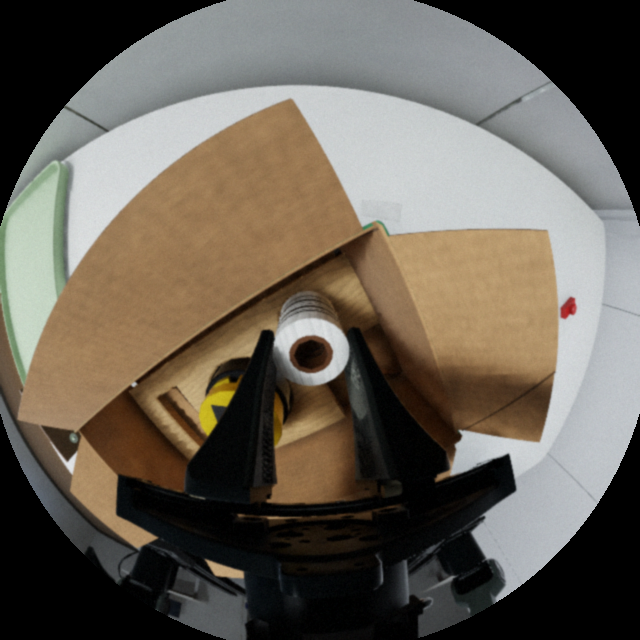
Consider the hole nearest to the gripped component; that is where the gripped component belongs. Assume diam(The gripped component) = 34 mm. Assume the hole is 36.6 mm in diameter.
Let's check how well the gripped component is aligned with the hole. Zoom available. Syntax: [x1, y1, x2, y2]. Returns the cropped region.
[240, 220, 390, 370]
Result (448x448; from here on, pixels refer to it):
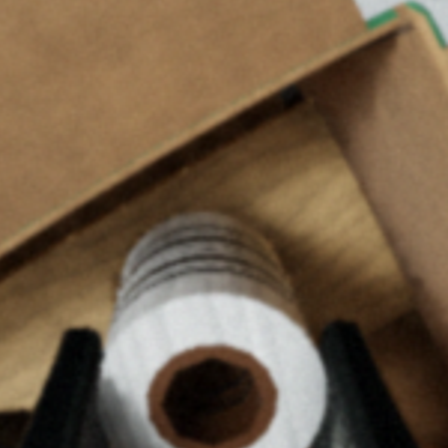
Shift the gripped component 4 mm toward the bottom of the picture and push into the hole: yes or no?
No. Tilt the gripped component's back end 7° toward the top of the picture, pivoting on its leading end. Then make that move, and guide it straight in.
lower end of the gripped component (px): (202, 291)
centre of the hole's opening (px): (200, 301)
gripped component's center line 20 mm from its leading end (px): (206, 331)
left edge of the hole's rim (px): (112, 303)
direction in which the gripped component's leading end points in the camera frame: [-0.08, -0.36, 0.93]
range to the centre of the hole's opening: 15.2 cm
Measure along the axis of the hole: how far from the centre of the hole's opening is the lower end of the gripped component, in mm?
Unclear from nearly end-on: about 1 to 17 mm. A look from the side would help.
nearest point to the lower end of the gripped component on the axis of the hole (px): (202, 312)
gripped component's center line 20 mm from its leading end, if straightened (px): (206, 318)
